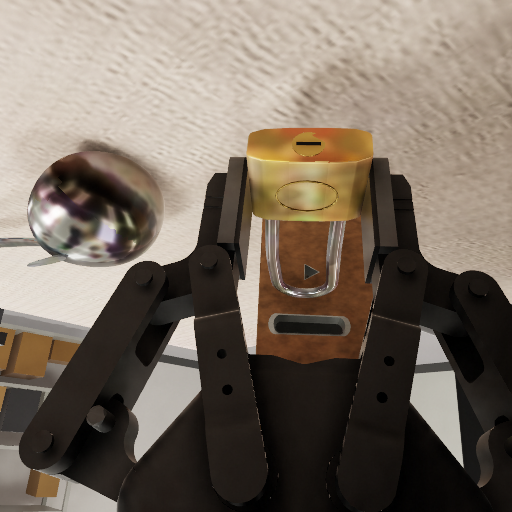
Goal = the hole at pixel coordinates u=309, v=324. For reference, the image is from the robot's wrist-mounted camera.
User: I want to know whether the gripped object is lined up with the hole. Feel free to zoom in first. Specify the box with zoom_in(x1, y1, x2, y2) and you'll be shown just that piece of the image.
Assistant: zoom_in(170, 120, 450, 400)
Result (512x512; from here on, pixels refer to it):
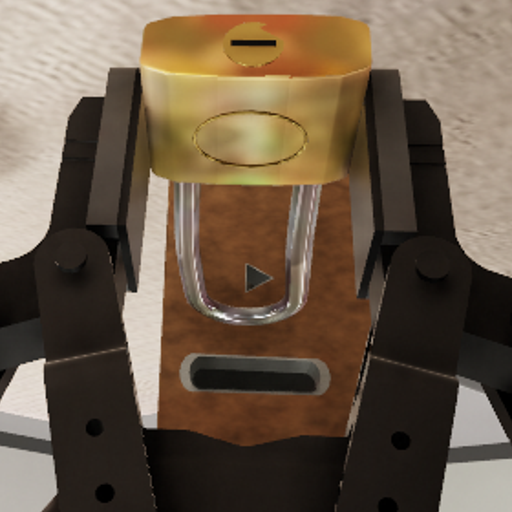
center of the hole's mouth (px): (254, 374)
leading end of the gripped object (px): (245, 321)
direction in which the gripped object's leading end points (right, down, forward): [0.07, 0.54, 0.84]
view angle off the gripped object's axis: 28°
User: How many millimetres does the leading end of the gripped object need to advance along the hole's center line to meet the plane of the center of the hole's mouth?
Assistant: Unclear from nearly end-on: probably 0 to 22 mm. A look from the side would help.
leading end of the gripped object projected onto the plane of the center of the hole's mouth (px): (245, 335)
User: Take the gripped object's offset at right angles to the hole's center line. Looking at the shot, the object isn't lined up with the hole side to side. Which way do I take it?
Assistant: Right
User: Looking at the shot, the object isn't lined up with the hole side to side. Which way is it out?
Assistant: Left
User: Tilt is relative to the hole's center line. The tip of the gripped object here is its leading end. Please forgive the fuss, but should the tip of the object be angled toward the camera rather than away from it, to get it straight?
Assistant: No
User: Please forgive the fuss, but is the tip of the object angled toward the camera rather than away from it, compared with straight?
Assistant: Yes
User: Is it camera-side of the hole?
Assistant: No.
